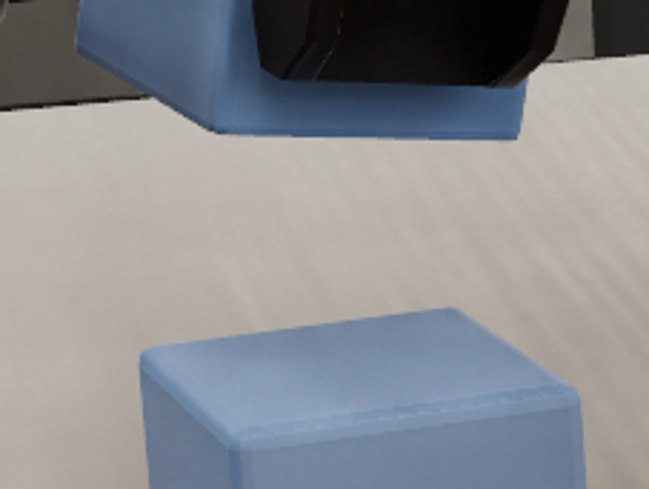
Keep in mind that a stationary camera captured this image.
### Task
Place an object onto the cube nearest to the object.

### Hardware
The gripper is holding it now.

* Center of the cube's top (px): (352, 363)
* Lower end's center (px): (293, 94)
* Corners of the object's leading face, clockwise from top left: (68, 49), (367, 58), (526, 142), (211, 135)
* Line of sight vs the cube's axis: 75 degrees
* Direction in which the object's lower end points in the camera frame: [-0.13, 0.95, 0.27]
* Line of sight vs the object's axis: 78 degrees
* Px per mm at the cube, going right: 12.3
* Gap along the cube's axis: 19.4 mm
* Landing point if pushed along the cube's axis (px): (307, 319)
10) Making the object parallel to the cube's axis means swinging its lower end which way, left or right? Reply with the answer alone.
Right
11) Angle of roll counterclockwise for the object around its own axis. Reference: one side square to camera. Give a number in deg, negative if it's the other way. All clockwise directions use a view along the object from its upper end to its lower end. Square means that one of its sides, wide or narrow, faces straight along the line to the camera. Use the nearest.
27
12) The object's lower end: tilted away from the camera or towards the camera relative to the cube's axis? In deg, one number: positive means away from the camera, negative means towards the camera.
1
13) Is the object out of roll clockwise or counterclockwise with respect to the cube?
Counterclockwise
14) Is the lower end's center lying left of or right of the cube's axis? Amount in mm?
3.5 mm left
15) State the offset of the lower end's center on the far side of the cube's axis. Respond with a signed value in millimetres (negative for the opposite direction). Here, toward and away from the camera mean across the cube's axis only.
15.0
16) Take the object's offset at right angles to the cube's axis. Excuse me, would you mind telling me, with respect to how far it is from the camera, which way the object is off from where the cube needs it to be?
Too far from the camera
